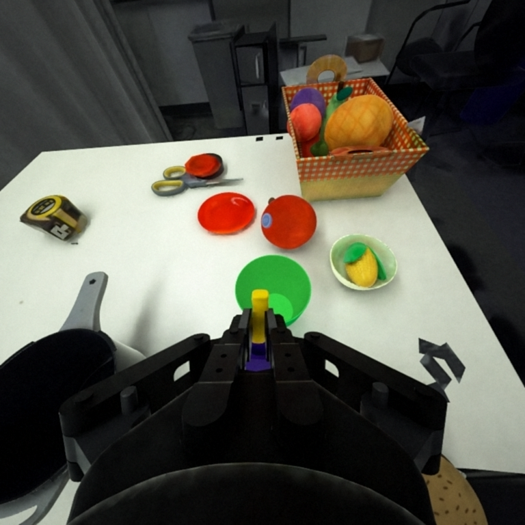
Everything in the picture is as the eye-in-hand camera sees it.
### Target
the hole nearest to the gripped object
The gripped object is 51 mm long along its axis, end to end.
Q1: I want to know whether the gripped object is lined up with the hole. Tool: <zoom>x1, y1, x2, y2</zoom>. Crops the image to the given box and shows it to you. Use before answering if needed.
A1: <zoom>200, 290, 300, 390</zoom>
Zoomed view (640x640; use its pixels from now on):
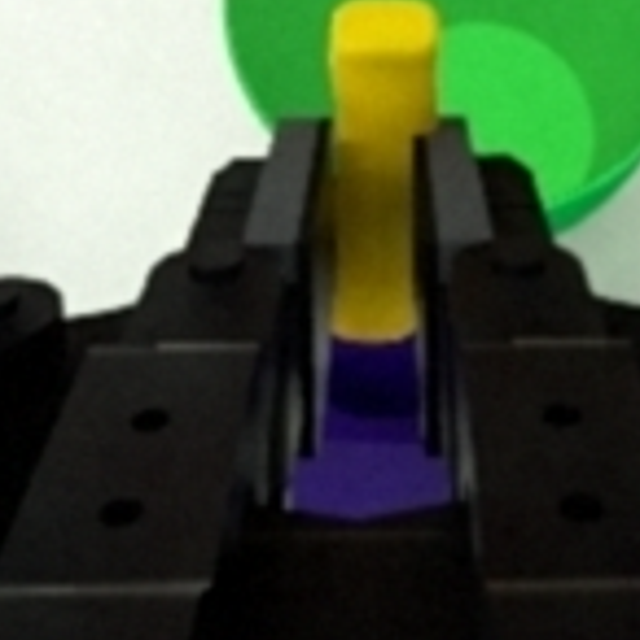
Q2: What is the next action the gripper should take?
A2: Swing the gripped object's back end 5 deg to the far side, pivoting on its leading end. Move the gripped object 1.5 mm right. Then push it straight in.
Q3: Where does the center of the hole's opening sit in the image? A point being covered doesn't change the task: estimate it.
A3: [377, 384]
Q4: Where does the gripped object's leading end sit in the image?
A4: [372, 314]
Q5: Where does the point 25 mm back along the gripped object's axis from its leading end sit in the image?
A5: [377, 185]
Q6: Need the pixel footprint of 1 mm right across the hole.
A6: 7.2
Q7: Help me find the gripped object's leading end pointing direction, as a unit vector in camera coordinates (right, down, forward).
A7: [-0.04, 0.85, 0.53]
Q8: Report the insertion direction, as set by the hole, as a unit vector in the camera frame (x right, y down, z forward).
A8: [-0.06, 0.89, 0.45]
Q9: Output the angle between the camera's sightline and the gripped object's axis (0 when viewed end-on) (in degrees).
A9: 37
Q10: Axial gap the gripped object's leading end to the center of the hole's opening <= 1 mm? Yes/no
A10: no
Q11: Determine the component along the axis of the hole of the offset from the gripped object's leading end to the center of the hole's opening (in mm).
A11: 13.3
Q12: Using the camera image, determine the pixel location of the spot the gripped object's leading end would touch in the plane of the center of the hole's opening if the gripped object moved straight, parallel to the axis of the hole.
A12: [366, 383]
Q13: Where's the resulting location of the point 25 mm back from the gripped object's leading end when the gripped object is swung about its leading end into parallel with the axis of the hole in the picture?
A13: [383, 172]
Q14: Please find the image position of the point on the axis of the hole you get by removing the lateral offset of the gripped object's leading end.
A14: [383, 315]
